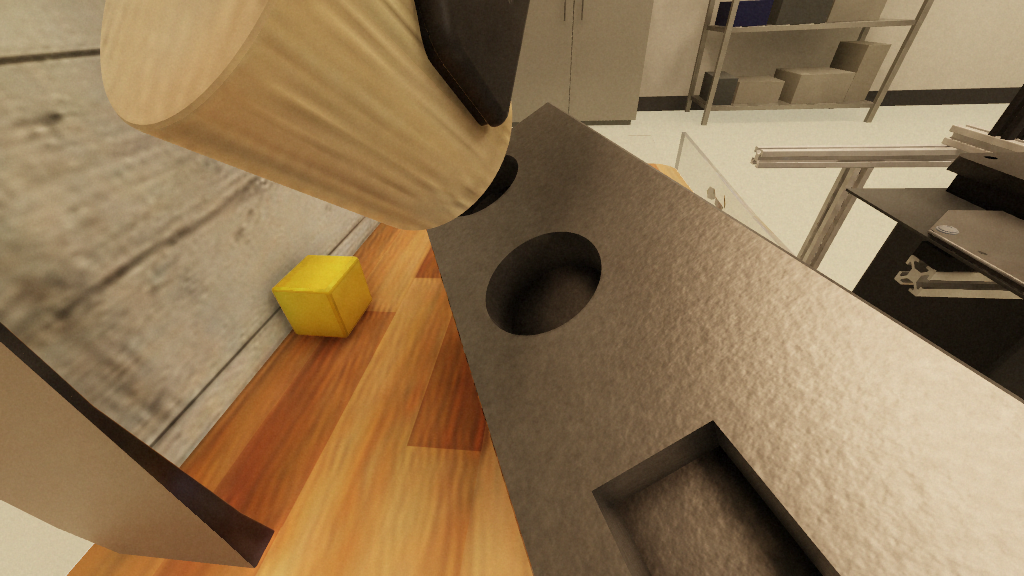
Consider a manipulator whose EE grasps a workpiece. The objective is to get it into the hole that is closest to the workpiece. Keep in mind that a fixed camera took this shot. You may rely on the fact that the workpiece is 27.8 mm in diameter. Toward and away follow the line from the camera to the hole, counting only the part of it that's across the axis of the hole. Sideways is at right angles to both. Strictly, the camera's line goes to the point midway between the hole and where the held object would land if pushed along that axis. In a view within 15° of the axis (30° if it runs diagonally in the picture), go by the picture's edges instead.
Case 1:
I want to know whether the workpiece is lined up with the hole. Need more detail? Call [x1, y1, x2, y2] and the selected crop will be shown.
[190, 0, 750, 560]
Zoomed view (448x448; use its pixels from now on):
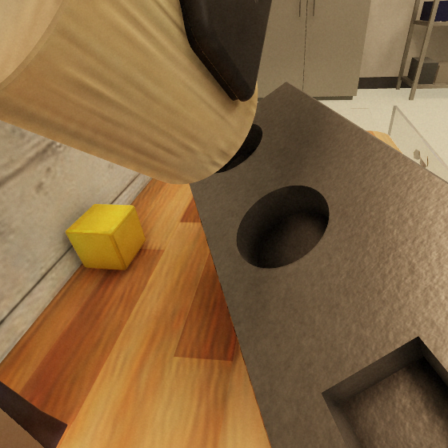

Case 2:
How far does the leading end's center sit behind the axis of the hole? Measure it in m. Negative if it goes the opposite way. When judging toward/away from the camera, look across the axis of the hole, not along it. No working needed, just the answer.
-0.0025

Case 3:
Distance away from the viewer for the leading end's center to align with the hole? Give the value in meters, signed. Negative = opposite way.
0.0025

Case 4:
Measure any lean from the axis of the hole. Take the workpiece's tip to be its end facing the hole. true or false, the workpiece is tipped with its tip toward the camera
false

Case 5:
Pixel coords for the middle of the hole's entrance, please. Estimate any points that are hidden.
(279, 223)

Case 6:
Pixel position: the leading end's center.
(190, 111)

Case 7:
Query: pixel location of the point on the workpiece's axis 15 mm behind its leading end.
(124, 59)

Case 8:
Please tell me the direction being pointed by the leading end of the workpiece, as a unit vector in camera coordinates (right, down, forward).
[0.41, 0.11, 0.91]

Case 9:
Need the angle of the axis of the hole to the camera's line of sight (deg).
45

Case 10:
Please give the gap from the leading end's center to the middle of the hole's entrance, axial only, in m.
0.0398

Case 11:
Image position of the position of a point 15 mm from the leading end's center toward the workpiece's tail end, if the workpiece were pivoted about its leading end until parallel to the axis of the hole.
(128, 28)

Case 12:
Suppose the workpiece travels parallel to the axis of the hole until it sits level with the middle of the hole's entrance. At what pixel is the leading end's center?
(279, 231)
